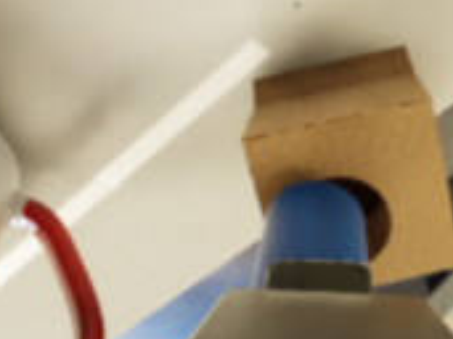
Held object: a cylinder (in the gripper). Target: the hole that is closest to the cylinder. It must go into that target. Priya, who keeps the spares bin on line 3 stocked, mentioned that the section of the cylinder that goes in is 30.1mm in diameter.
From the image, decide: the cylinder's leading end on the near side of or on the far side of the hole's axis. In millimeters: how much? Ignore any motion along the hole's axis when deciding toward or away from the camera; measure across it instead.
0.8 mm to the near side

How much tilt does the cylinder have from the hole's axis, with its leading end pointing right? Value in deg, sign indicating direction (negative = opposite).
+1

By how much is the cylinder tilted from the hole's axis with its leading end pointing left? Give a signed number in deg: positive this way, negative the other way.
-1
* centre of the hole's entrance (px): [340, 224]
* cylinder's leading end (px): [315, 224]
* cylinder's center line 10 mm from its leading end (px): [313, 243]
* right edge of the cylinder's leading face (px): [364, 224]
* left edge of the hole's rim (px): [288, 226]
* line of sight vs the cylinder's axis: 31 degrees
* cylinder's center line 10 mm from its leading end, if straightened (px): [314, 241]
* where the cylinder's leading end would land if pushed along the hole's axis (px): [315, 223]
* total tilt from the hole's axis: 4 degrees
